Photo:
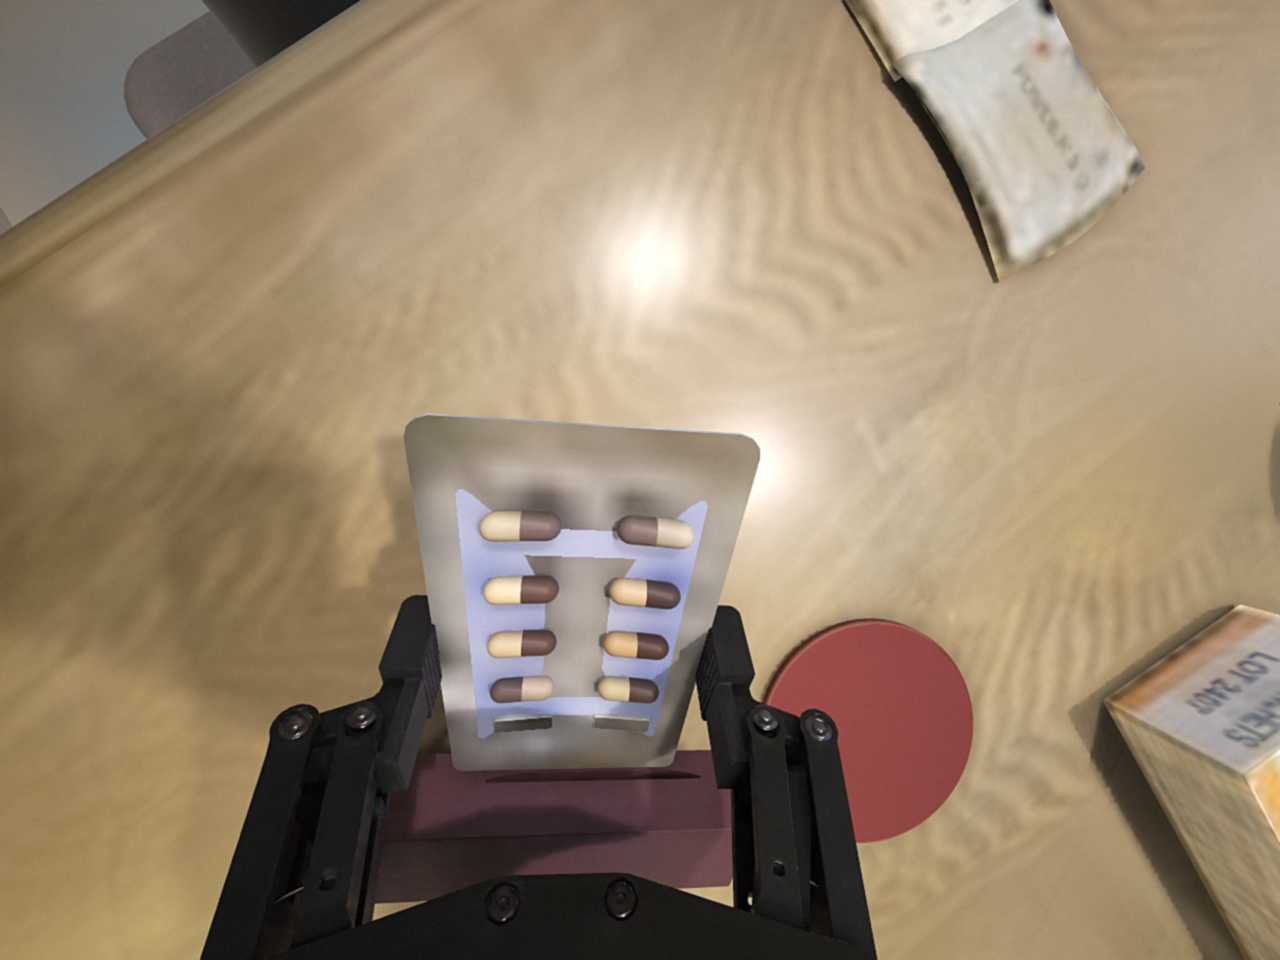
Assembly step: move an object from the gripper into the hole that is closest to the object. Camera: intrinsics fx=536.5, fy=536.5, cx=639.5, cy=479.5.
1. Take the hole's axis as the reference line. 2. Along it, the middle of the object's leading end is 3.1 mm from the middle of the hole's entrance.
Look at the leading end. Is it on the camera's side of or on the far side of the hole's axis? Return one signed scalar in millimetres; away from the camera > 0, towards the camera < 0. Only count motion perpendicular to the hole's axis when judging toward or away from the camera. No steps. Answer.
0
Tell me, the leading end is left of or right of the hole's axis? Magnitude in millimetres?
Left, 9 mm
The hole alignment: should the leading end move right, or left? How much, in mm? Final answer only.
Right, 9 mm
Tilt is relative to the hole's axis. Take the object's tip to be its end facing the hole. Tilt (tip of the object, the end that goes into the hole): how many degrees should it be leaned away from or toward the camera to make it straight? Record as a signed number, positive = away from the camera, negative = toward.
-3°
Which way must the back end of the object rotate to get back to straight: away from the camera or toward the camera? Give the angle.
Away from the camera, 3°
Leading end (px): (565,768)
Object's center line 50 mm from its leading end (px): (574,653)
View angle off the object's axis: 27°
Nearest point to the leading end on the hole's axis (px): (596,769)
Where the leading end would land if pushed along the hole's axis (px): (565,775)
